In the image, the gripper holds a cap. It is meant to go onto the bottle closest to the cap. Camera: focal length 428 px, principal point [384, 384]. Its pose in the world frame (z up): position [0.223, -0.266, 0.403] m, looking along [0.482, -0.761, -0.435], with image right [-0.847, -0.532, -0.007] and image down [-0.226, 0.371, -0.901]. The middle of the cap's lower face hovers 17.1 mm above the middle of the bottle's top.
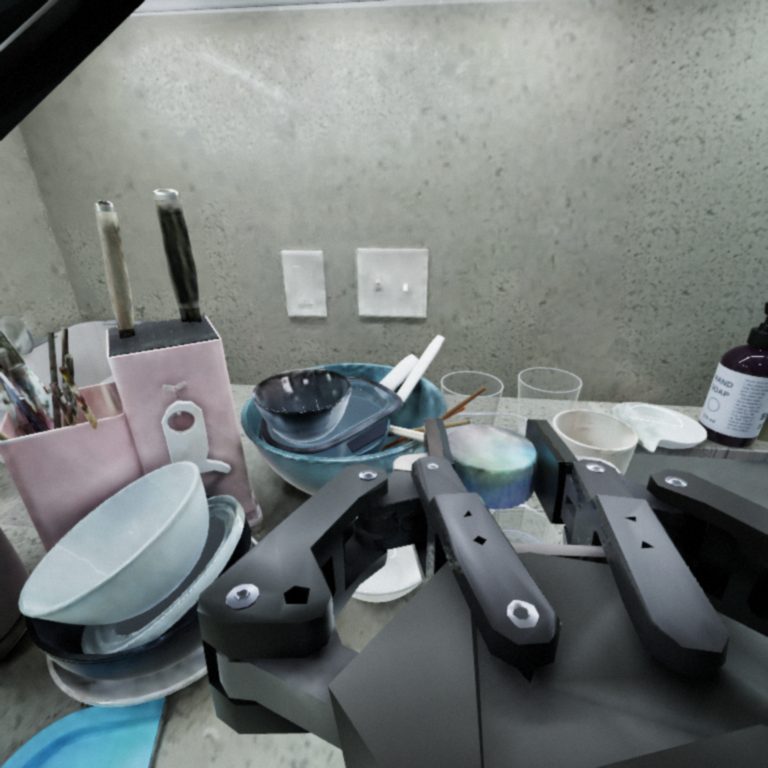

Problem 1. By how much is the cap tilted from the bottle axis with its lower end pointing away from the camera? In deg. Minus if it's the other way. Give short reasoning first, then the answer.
Lower end at [486, 480]
10 mm back along its center line: [488, 457]
If it were straight, that would be at [489, 458]
The difference has a component of 0.8 px farther from the camera
At about 1.57 px/mm, that's 0.8 / 1.57 = 0.5 mm
Its top leans asin(0.5 / 10) = 3° that way, so its lower end points closer to the camera
Answer: -3
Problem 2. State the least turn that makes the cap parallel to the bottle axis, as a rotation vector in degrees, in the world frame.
[-3, -1, 0]
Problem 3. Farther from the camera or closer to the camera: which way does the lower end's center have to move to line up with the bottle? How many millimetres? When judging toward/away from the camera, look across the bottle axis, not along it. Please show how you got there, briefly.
Lower end at [486, 480], bottle at [520, 528]
Gap along the axis ≈ 17.1 mm
Pushed straight on, it lands at [482, 515]
Its miss has a component of 3.9 px farther from the camera
Scale that way ≈ 1.81 px/mm
Offset = 3.9 / 1.81 = 2.2 mm
Answer: closer, 2.2 mm
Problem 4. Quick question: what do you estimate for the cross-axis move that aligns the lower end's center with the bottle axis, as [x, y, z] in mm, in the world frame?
[-14.6, -1.1, 0.0]
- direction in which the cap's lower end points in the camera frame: [0.00, 0.92, 0.38]
